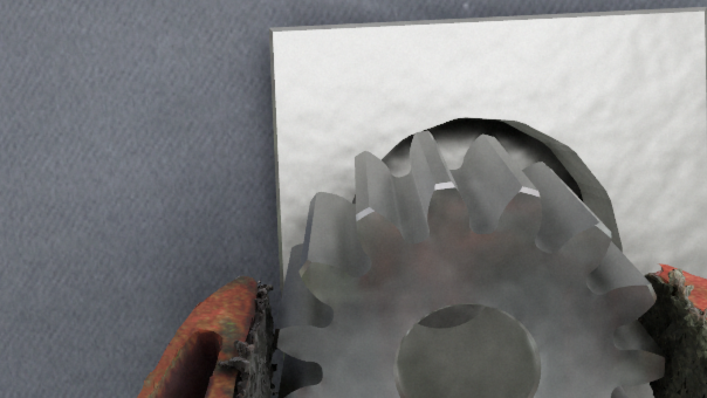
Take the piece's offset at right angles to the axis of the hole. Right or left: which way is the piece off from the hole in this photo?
It's off to the left.
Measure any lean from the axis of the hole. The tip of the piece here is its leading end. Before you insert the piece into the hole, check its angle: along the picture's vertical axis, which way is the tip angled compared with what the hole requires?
Up
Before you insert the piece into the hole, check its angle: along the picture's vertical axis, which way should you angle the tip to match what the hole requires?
Down
